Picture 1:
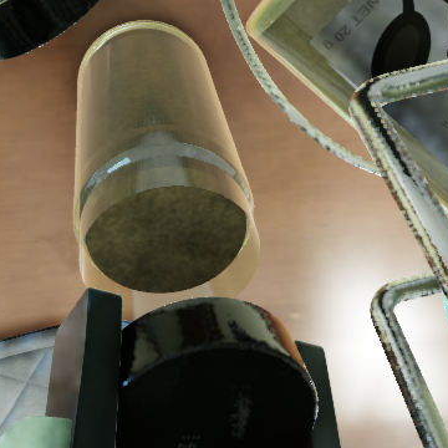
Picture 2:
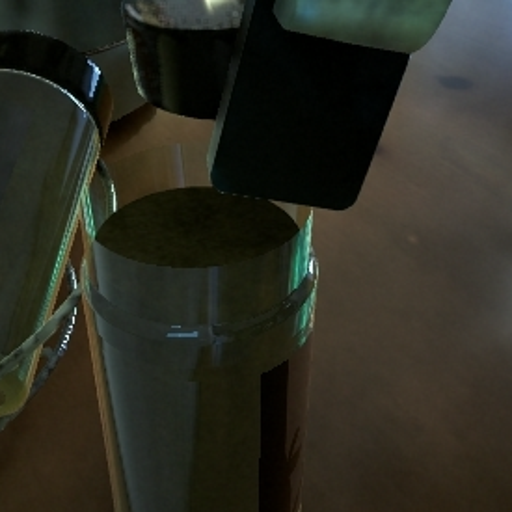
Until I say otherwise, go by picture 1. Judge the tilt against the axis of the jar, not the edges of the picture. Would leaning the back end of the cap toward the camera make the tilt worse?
Yes

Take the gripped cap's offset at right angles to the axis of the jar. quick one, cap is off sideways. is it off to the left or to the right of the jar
to the right

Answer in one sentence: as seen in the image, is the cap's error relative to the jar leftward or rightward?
Its error is rightward.

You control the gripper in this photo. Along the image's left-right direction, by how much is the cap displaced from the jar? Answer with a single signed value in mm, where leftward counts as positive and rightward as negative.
-1.3 mm

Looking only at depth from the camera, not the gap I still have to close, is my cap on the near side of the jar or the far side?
It's on the far side.

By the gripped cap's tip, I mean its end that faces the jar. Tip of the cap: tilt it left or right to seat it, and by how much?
Right by 5°

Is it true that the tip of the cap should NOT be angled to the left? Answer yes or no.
yes
